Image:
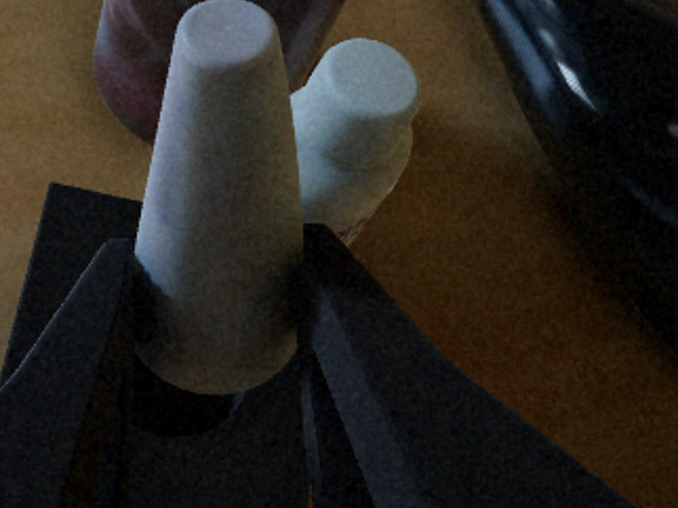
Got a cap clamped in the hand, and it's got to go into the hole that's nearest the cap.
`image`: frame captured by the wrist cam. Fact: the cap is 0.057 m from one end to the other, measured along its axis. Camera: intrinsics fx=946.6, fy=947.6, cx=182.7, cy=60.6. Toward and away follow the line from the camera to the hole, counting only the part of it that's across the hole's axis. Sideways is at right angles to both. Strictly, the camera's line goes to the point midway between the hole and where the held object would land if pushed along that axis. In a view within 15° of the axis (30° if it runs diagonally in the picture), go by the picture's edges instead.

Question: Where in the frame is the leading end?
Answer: (213, 315)
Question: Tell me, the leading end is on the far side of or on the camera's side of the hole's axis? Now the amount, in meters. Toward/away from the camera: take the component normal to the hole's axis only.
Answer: Camera's side, 0.0009 m
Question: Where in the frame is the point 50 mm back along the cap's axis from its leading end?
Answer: (225, 76)
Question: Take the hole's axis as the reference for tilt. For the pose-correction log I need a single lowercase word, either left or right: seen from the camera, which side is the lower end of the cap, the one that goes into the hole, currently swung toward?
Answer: right
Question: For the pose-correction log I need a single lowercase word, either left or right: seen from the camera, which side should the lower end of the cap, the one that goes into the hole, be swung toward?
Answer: left
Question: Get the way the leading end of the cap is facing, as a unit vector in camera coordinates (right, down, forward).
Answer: [0.00, 0.64, 0.76]
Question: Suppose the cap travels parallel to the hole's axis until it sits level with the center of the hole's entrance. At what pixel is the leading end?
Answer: (181, 371)
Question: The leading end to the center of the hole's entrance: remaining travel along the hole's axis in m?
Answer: 0.0206 m
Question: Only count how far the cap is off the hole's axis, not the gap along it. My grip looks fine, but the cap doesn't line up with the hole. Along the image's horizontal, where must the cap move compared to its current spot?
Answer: To the left of it.
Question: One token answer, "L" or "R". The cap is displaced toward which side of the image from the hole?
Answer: R
